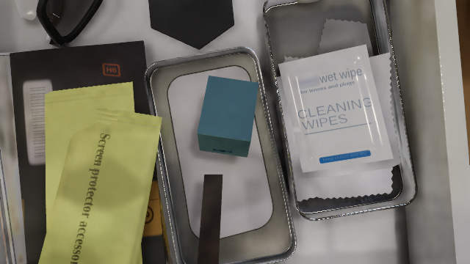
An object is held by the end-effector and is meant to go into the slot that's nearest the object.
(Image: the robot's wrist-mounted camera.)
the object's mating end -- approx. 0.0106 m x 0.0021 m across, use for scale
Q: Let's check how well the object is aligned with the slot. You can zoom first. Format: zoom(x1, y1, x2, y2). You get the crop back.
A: zoom(160, 120, 280, 240)
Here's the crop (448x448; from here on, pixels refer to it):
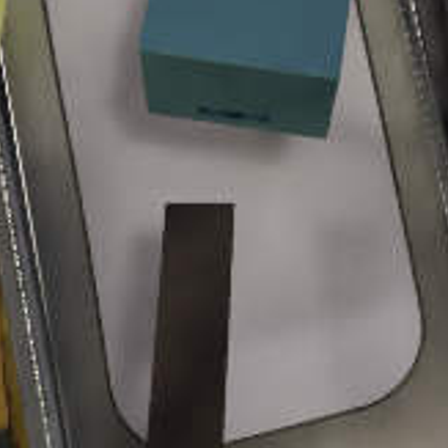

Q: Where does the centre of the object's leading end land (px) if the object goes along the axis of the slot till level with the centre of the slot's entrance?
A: (218, 99)

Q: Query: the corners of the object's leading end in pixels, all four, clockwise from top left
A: (165, 199), (235, 202), (234, 206), (165, 203)

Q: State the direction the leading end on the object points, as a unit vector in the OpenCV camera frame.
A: [0.03, -0.91, 0.40]

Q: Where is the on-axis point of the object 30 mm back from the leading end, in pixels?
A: (189, 406)

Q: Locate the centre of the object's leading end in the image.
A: (200, 203)

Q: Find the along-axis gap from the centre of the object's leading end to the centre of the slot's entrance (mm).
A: 17.0 mm

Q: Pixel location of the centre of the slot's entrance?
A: (234, 115)

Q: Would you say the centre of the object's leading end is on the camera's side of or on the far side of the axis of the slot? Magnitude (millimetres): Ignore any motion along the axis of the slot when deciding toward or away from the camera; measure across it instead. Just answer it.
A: Camera's side, 5.7 mm

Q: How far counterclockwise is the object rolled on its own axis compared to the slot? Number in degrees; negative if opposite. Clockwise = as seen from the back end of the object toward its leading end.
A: -2.7

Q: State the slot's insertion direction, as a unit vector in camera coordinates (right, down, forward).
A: [0.14, -0.91, 0.40]
